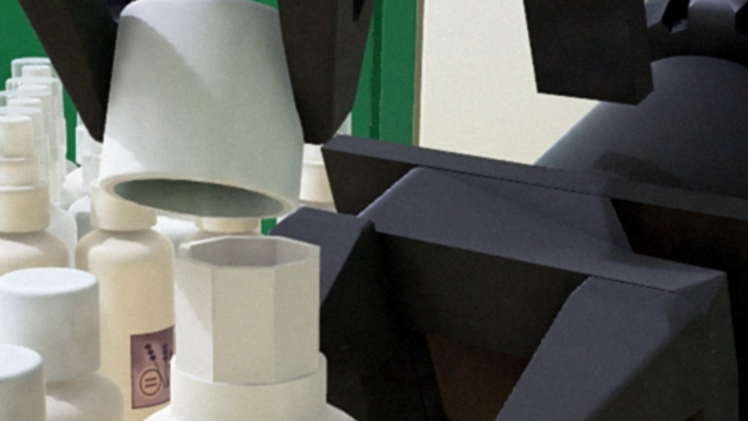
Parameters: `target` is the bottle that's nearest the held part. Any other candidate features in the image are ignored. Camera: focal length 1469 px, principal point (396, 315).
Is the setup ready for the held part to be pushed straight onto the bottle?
Not yet. Tilt the held part's tail end 6 degrees left and 23 degrees towards the camera, pivoting on its bottom. Shift the held part 6.4 mm right and 6.4 mm away from the camera. Then slide it straight on.
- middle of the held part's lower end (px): (199, 199)
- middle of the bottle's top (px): (249, 251)
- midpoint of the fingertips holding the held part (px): (225, 131)
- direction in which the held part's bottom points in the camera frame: [-0.08, 0.99, -0.13]
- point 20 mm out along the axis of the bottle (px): (249, 99)
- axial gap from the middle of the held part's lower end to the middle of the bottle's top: 8.2 mm
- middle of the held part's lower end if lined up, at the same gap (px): (249, 189)
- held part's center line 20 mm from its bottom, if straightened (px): (198, 38)
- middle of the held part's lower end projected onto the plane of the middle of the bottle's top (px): (199, 262)
